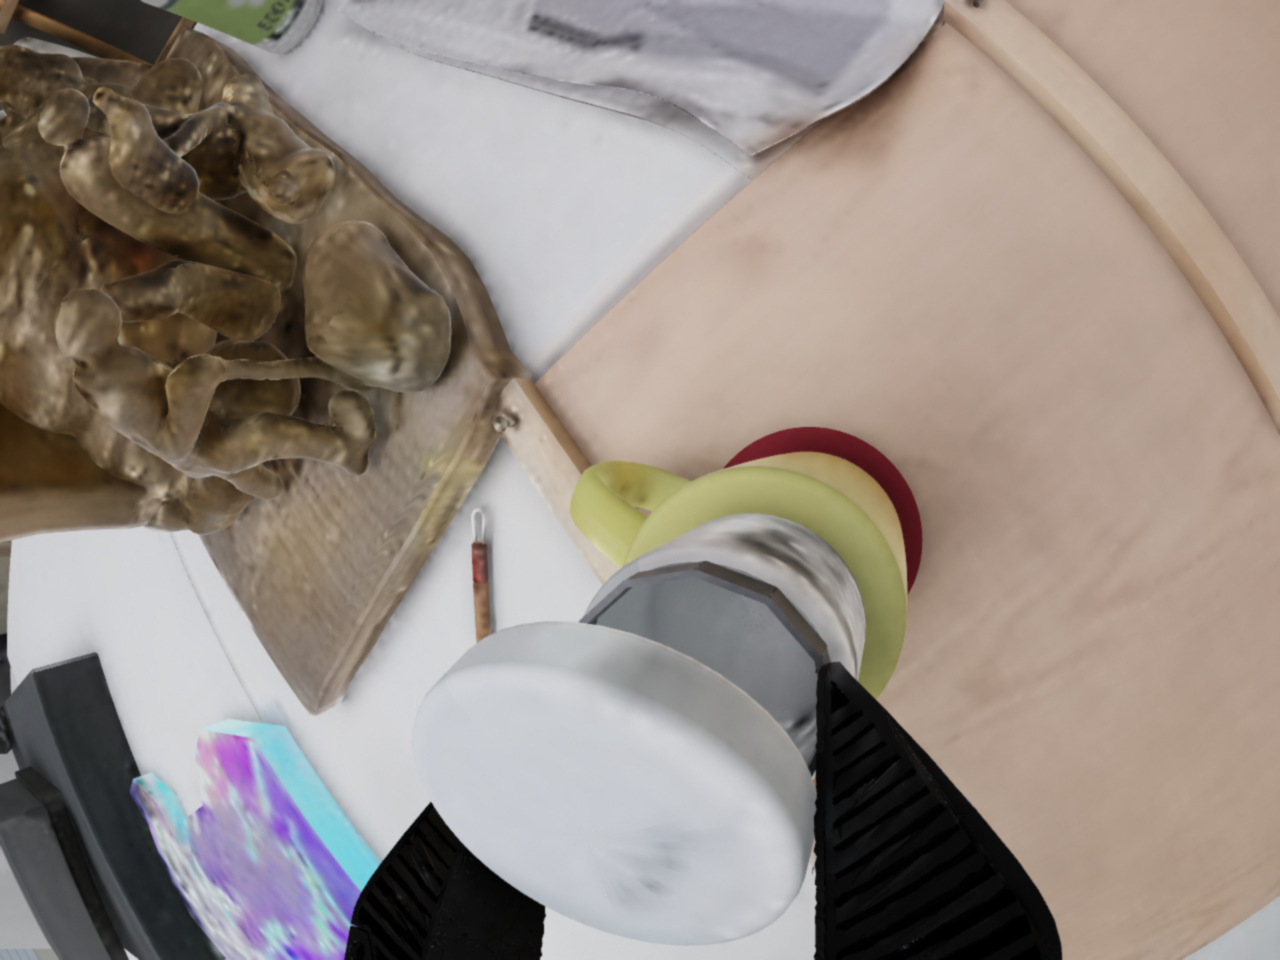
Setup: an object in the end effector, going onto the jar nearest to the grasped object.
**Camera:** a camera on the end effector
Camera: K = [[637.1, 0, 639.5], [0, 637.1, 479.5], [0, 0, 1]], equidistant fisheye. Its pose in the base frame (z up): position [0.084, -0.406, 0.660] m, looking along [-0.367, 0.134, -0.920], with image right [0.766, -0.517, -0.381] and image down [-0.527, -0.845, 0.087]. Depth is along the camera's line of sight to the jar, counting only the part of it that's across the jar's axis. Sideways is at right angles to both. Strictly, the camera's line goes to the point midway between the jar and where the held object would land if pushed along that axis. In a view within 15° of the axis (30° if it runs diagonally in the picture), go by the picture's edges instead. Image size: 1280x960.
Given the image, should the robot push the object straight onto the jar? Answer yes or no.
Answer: No. Tilt the object's rear end 9.2° left and 13.1° toward the camera, pivoting on its leading end. Shift the object 0.0012 m right and 0.0021 m toward the camera. Then push it straight on.
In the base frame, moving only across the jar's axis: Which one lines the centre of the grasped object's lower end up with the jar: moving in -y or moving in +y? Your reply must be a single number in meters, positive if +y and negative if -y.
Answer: -0.0003
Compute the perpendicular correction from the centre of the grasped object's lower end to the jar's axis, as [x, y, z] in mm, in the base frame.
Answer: [2.4, -0.3, 0.0]
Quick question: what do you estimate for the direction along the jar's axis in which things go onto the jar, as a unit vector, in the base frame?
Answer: [0.00, 0.00, -1.00]
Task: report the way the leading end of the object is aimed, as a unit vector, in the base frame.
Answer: [0.14, 0.24, -0.96]
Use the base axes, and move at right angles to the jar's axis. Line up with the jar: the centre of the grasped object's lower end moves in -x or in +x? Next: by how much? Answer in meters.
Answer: +x, 0.0024 m
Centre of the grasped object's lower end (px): (616, 786)
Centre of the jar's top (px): (688, 709)
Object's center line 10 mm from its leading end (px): (588, 835)
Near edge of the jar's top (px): (772, 600)
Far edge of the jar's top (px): (619, 793)
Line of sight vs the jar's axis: 31.0°
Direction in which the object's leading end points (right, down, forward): [0.35, -0.36, 0.86]
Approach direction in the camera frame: [0.38, -0.09, 0.92]
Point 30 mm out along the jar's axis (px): (622, 792)
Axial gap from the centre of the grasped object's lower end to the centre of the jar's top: 0.0273 m
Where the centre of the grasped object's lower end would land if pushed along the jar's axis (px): (677, 712)
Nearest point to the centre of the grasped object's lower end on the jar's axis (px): (629, 783)
